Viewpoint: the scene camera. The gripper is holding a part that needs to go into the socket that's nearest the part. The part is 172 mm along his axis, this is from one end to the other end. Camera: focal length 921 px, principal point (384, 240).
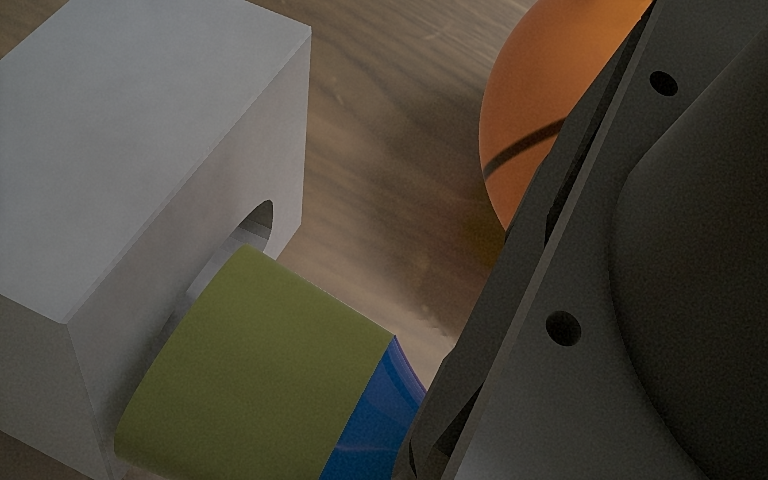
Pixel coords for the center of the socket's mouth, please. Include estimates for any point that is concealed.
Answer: (213, 293)
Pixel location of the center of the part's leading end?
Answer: (187, 345)
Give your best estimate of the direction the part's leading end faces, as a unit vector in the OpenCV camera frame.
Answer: [-0.90, -0.41, 0.12]
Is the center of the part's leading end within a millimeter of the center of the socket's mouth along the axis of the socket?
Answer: No
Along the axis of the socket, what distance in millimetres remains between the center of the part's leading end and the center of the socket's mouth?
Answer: 4.8 mm
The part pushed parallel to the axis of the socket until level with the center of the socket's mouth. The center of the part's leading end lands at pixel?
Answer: (168, 335)
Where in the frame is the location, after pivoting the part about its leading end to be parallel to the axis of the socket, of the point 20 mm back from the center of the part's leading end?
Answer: (271, 385)
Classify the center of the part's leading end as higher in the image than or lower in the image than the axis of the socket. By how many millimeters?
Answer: 12.5 mm lower
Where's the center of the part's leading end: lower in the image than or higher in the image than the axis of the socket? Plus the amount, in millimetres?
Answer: 12.5 mm lower
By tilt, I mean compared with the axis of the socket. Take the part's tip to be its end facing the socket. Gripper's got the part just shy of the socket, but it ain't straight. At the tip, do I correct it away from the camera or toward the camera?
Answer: Away
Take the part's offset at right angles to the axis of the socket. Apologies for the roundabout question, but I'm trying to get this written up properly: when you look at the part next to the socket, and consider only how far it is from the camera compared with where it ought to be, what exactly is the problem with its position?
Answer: It's too close to the camera
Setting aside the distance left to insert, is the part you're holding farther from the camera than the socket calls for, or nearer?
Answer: Nearer
